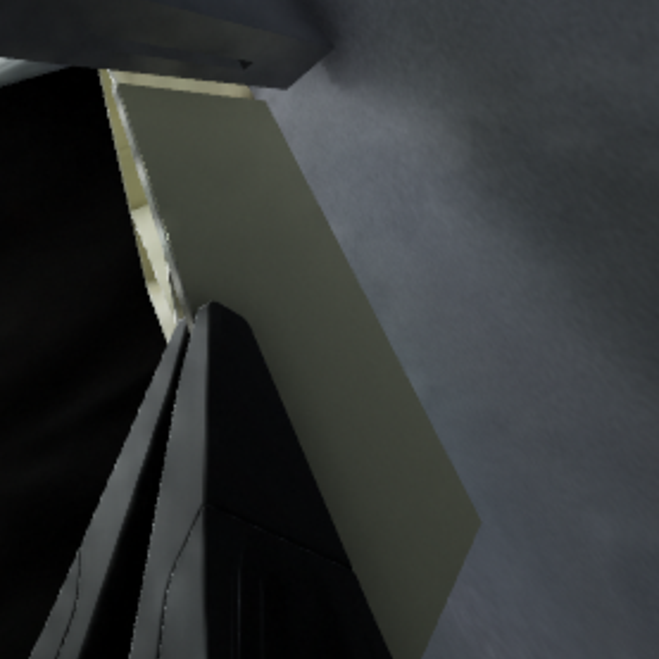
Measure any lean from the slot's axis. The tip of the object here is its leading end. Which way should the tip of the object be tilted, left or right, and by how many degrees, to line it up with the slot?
Left, 3 degrees
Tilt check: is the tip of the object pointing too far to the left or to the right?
right
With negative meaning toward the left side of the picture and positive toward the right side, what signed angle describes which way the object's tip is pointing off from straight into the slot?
+3°
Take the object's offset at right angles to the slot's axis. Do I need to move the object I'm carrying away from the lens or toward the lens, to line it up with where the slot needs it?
I need to move it toward the lens.
